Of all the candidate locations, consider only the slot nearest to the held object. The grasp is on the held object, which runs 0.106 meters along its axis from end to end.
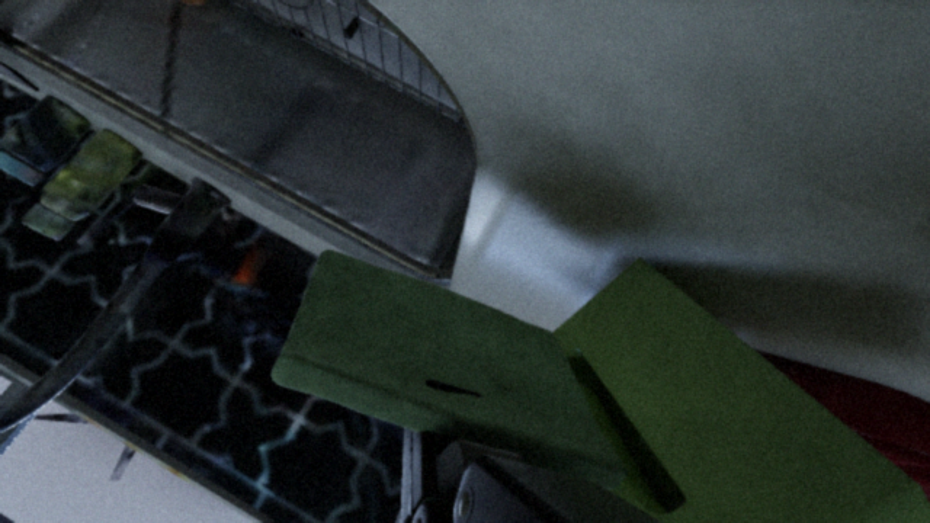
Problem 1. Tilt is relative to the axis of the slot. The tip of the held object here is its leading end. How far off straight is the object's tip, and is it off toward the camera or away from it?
15°, toward the camera

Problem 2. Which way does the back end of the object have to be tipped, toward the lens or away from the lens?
Toward the lens

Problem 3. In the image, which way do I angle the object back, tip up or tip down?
Tip down

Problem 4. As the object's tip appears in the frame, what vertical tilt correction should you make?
Tip tilted down

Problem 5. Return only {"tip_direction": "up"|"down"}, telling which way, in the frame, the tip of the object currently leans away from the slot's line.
{"tip_direction": "up"}
